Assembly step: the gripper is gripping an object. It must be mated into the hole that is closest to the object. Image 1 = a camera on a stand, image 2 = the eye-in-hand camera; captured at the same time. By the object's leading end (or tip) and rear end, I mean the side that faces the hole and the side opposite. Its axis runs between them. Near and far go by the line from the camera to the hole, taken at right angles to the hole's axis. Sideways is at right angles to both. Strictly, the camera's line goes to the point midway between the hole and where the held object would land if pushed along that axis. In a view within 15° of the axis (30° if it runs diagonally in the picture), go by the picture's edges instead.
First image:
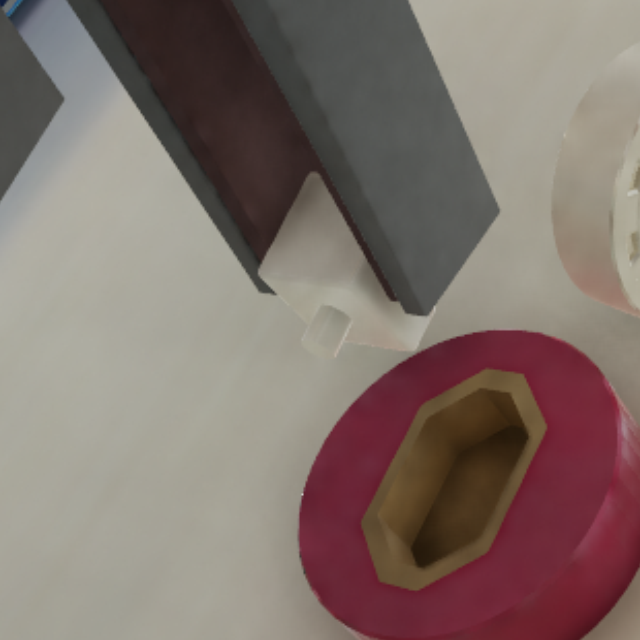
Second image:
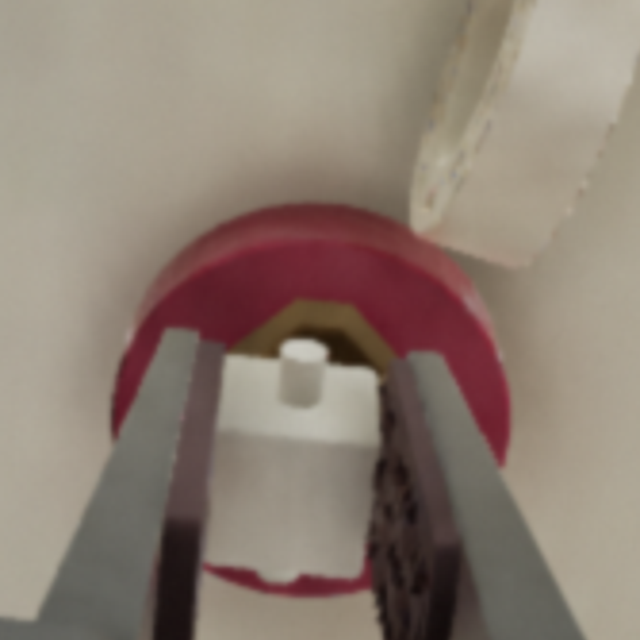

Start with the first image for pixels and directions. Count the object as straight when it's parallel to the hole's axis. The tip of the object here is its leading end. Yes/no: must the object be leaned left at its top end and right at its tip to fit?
no

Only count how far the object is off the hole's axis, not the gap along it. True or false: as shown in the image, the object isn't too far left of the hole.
True

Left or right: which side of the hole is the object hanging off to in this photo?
right

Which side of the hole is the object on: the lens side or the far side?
the far side

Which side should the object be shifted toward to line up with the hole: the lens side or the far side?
the lens side

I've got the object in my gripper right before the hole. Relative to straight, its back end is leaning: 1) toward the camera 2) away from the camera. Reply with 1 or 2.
1

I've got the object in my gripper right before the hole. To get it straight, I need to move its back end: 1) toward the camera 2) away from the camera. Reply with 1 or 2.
2
